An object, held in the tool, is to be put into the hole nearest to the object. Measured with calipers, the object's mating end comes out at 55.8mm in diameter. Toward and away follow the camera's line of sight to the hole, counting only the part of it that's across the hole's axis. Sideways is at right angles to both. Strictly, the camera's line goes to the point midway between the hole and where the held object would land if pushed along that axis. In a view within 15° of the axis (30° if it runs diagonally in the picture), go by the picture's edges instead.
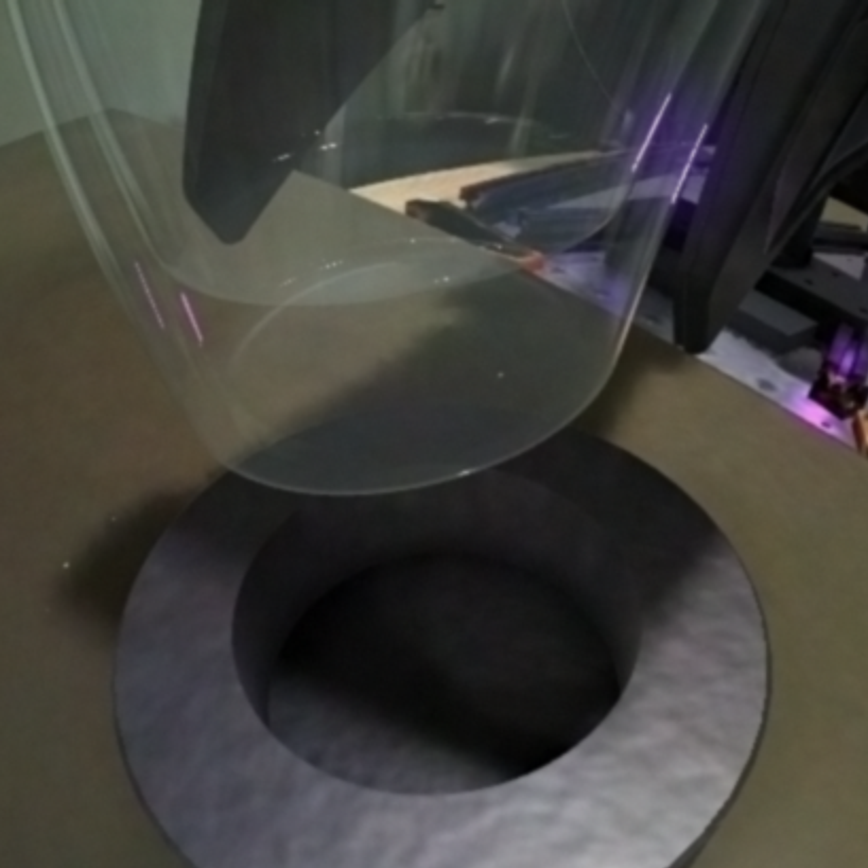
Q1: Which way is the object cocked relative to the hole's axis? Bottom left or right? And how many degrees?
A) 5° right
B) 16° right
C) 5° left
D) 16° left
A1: A

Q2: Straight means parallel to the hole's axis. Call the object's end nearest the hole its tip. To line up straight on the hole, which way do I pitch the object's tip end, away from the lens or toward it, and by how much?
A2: Toward the lens, 5°

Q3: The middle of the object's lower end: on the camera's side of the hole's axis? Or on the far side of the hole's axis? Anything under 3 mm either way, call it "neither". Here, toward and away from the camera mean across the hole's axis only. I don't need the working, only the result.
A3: Far side

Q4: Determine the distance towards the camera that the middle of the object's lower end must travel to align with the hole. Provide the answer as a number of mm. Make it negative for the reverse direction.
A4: 9.5

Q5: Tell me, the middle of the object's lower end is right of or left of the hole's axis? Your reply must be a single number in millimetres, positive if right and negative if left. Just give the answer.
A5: -3.5

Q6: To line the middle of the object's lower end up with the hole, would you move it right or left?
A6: Right
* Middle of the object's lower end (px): (399, 342)
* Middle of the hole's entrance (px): (434, 597)
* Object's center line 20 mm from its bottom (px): (390, 174)
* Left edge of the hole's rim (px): (232, 618)
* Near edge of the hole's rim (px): (462, 792)
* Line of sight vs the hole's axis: 41°
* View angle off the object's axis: 58°
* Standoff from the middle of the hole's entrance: 32.5 mm
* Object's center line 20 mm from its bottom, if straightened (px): (409, 168)
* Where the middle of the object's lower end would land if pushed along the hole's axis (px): (406, 549)
